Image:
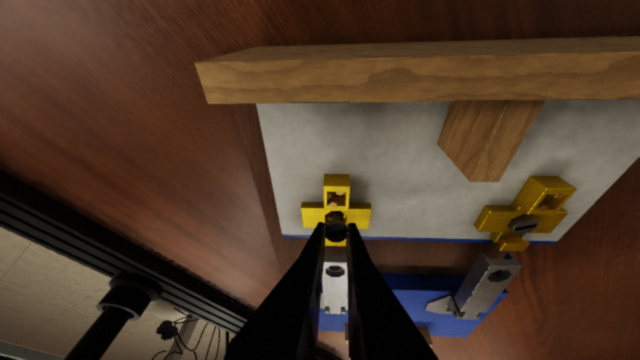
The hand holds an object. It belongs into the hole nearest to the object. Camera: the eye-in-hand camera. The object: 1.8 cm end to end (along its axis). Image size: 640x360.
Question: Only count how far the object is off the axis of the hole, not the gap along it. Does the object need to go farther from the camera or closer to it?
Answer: Farther from the camera, by 1.9 mm.
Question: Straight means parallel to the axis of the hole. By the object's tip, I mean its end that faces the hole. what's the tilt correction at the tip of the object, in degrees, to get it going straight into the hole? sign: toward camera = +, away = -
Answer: +14°
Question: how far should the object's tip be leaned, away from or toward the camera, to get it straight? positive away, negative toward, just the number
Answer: -14°
